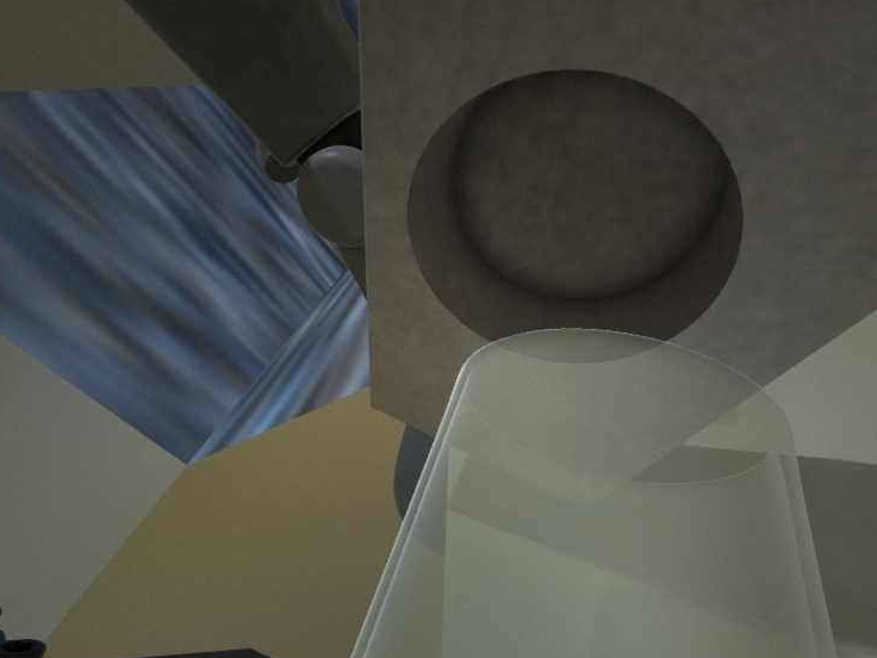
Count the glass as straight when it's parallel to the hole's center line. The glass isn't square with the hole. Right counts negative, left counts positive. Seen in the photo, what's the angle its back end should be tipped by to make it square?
3°

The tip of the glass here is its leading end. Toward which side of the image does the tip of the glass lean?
Left

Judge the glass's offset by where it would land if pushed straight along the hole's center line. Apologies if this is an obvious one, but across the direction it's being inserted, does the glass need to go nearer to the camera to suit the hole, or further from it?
nearer

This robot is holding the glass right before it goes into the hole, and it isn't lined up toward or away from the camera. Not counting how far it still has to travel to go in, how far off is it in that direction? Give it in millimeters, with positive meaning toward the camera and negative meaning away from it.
-27 mm

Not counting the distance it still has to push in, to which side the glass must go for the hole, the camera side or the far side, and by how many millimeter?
To the camera side, 27 mm.

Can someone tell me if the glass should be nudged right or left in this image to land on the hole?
It should be nudged left.

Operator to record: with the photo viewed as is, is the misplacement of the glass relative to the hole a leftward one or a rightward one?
Rightward

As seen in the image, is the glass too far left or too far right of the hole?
Too far right

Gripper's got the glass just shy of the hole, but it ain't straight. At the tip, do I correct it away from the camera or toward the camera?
Away
